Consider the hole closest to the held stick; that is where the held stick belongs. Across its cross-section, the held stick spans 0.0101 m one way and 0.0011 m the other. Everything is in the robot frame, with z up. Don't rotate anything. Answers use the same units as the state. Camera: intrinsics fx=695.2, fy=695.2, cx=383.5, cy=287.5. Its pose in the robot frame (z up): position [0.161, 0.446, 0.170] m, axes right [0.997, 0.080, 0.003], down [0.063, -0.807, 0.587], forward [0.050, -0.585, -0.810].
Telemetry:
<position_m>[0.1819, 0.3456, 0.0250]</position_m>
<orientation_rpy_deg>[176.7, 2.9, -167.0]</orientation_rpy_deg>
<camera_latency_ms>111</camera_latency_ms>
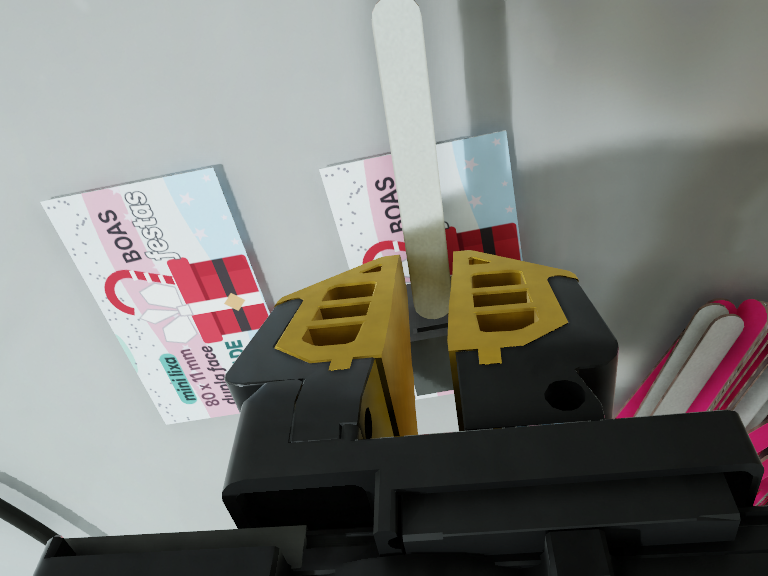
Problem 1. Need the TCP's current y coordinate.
0.3456 m
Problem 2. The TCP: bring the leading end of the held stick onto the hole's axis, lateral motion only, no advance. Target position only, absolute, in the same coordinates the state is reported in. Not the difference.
[0.1816, 0.3455, 0.0227]
